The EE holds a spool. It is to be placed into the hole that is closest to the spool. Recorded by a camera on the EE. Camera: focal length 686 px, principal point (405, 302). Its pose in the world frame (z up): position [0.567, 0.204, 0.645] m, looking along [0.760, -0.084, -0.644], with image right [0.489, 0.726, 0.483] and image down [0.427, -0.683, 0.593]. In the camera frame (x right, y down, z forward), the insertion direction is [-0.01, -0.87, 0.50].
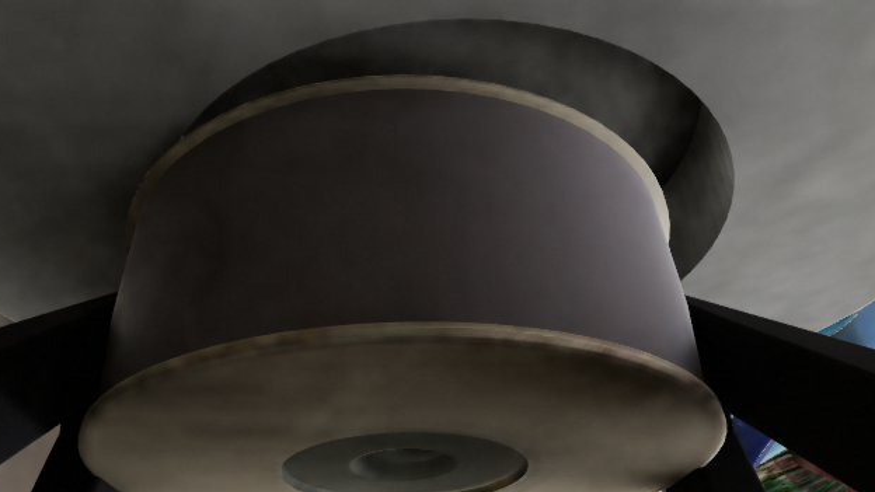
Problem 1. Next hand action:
Shift the spool 6 mm right and 3 mm to the near side. Then push it straight in.

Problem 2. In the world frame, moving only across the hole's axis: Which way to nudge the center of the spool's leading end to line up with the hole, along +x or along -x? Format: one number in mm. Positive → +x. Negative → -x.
0

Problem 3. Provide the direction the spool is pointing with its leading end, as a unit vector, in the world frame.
[0.00, 0.53, -0.85]

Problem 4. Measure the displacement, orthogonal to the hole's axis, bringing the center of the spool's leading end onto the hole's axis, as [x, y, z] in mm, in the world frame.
[-0.4, 5.7, 3.7]

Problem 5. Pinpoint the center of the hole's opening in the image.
(443, 249)

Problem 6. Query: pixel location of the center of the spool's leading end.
(399, 278)

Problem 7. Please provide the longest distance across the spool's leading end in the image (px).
541 px

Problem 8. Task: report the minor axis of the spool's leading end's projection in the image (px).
305 px

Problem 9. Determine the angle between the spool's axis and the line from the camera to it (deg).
58 deg

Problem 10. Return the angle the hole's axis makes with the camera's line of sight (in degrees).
56 deg

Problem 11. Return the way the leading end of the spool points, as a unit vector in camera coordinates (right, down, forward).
[-0.03, -0.86, 0.51]

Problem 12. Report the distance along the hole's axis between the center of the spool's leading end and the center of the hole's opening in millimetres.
2 mm

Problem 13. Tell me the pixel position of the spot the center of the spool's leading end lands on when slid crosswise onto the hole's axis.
(443, 262)

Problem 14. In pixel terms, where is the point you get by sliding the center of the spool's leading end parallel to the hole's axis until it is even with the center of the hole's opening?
(399, 265)
